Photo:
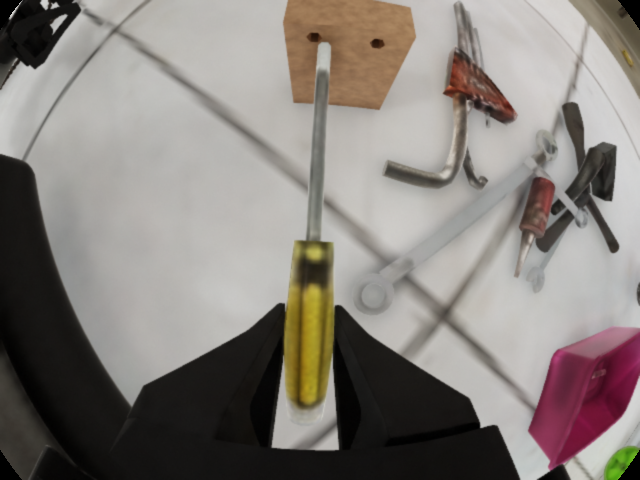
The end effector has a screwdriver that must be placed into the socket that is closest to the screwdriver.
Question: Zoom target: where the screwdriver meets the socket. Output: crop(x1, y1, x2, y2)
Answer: crop(280, 0, 380, 100)
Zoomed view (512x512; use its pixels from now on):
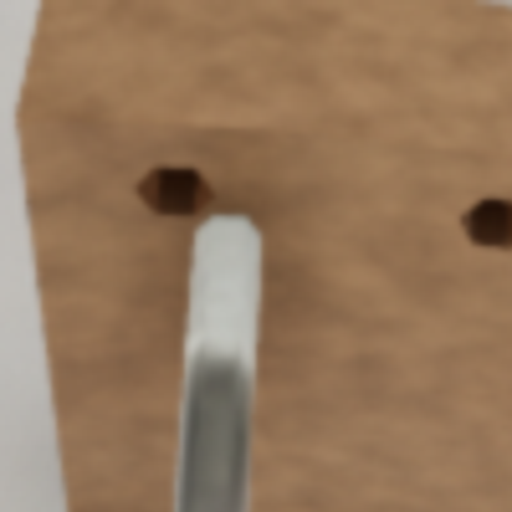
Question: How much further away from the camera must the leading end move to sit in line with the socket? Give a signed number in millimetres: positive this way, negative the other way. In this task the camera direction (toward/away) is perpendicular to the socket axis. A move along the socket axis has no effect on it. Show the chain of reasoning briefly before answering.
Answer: Leading end at (228, 233), socket at (174, 191)
Gap along the axis ≈ 2.0 mm
Pushed straight in, it lands at (229, 219)
Its miss has a component of 23.7 px further from the camera
Scale that way ≈ 6.54 px/mm
Offset = 23.7 / 6.54 = 3.6 mm
Answer: -3.6
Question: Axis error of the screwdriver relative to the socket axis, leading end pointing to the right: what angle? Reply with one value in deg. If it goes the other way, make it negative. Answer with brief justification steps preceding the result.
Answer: Leading end at (228, 233)
30 mm back along its center line: (212, 467)
If it were straight, that would be at (210, 470)
The difference has a component of 1.2 px to the right
At about 11.39 px/mm, that's 1.2 / 11.39 = 0.1 mm
Its rear end leans asin(0.1 / 30) = 0° that way
Answer: 0
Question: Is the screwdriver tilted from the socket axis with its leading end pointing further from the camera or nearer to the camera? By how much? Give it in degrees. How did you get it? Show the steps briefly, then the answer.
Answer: If it were straight, the screwdriver would be seen about 47° from end-on
It's seen about 46° from end-on
Its rear end leans 47 - 46 = 1° nearer to the camera, so its leading end points further from the camera
Answer: further, 1°
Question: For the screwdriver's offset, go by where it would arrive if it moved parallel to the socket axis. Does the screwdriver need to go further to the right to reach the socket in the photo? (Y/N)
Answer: N
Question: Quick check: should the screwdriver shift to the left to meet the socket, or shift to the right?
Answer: It should shift to the left.
